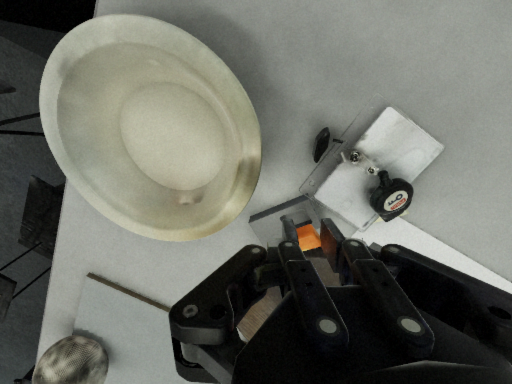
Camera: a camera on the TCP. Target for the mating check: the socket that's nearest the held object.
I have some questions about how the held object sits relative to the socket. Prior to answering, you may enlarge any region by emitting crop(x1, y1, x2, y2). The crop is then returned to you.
crop(260, 180, 360, 280)
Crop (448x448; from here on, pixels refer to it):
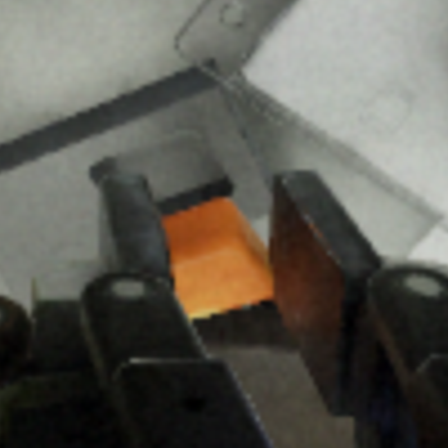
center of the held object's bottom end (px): (194, 238)
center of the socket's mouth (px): (161, 181)
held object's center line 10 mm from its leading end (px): (199, 279)
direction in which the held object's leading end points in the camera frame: [0.08, -0.55, 0.83]
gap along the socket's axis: 20 mm
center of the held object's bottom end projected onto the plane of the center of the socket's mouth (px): (187, 176)
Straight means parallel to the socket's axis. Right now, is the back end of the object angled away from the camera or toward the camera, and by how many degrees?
Away from the camera, 7 degrees
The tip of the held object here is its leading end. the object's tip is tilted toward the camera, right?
yes
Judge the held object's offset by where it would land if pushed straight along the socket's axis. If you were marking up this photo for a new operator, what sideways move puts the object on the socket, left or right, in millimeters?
Left, 5 mm
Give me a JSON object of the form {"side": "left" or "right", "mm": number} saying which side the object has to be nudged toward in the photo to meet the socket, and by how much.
{"side": "left", "mm": 5}
